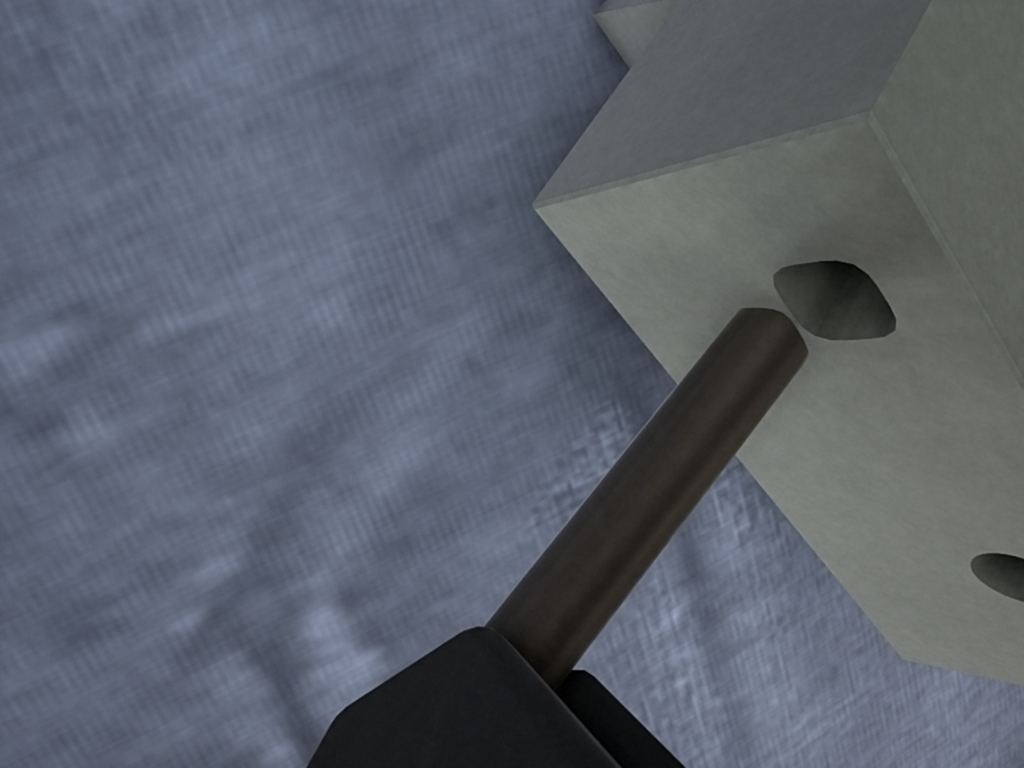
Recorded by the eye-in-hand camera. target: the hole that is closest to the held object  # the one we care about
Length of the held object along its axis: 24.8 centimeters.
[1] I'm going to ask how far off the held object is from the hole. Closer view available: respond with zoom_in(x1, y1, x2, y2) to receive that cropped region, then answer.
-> zoom_in(574, 70, 1024, 520)
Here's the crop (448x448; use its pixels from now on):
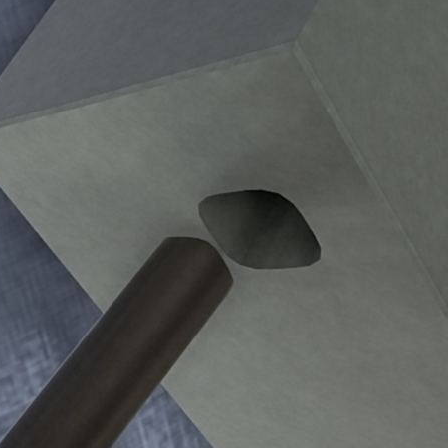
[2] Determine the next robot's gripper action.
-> Tilt the held object's rear end 9 degrees right and 3 degrees closer to the camera, pivoting on its leading end. Move the held object 3.3 mm right. Then slide it straight in.
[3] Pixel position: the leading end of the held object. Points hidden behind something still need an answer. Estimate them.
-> (201, 257)
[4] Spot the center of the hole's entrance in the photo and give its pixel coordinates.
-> (258, 231)
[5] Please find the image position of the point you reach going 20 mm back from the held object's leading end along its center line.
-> (67, 428)
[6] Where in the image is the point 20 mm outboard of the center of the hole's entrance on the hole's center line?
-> (167, 410)
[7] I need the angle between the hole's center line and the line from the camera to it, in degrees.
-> 52 degrees
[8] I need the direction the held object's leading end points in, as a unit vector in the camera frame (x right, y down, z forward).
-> [0.63, -0.71, 0.32]
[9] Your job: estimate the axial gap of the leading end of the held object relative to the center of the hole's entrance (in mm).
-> 5.4 mm
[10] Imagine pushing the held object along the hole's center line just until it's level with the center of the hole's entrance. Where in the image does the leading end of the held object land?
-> (225, 213)
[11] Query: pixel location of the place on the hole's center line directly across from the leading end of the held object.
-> (235, 276)
